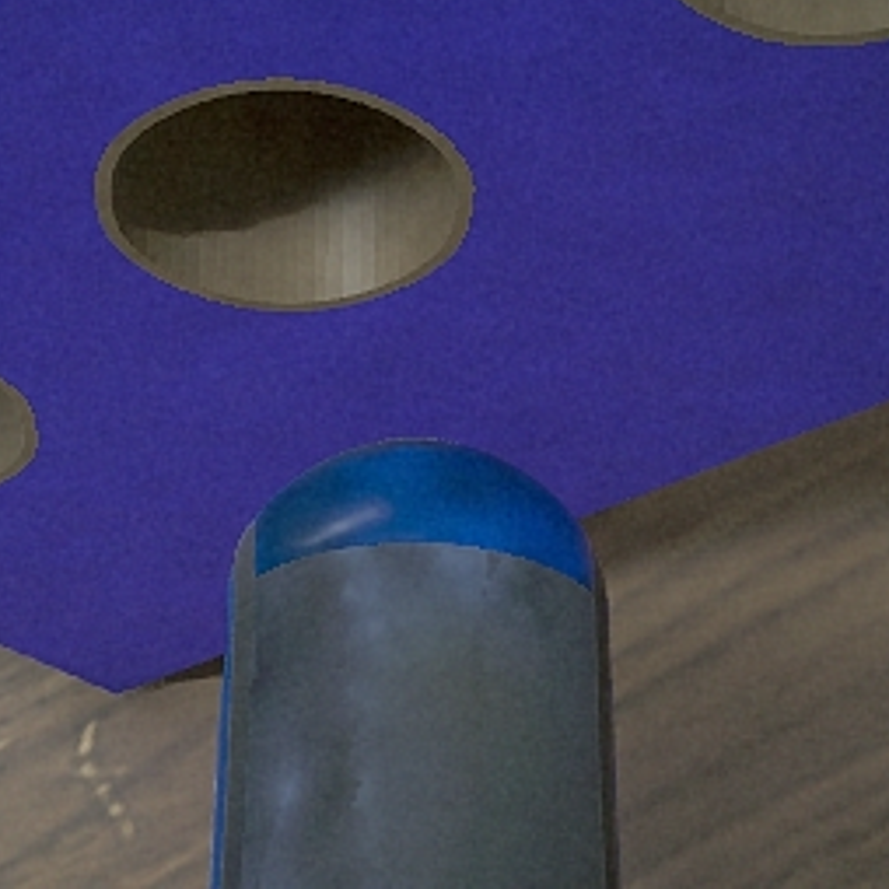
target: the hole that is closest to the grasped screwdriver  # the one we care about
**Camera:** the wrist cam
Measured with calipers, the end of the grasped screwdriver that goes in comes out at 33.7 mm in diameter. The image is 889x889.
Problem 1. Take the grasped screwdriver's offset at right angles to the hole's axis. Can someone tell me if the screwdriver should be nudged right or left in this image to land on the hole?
It should be nudged left.
